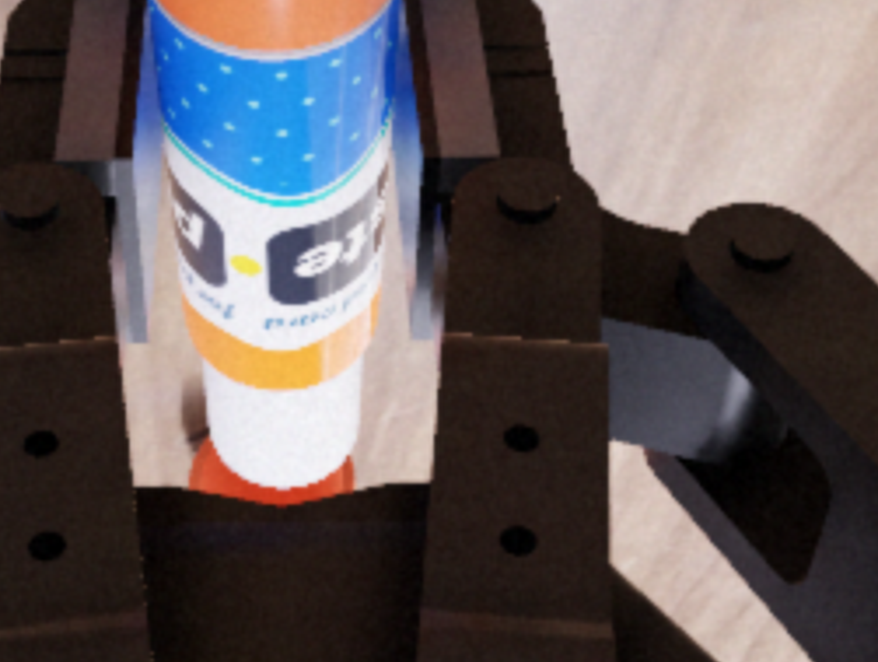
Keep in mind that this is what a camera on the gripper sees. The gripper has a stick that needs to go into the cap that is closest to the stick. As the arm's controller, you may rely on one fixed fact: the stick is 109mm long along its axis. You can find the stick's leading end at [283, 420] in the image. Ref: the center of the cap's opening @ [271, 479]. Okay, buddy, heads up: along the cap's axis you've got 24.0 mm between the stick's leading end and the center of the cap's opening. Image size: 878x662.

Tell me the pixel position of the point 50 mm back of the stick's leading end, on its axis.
[279, 225]
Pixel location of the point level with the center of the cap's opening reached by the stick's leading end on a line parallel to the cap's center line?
[294, 500]
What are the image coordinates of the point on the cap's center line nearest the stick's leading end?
[258, 397]
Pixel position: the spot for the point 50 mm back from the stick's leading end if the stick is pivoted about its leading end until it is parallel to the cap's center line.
[253, 201]
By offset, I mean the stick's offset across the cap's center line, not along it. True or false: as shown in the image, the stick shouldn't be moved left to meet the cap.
False
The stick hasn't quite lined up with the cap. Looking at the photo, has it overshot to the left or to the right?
It has overshot to the right.
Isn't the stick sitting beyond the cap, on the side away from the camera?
No
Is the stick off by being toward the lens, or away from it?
Toward the lens, 4.2 mm.
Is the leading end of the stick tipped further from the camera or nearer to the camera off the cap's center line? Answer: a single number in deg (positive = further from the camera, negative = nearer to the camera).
4
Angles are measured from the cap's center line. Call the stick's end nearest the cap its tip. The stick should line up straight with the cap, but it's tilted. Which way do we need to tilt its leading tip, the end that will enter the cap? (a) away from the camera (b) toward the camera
b
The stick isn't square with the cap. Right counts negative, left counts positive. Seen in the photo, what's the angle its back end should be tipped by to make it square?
3°
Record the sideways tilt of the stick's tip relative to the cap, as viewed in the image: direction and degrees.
Left, 3°
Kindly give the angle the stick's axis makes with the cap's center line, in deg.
5°
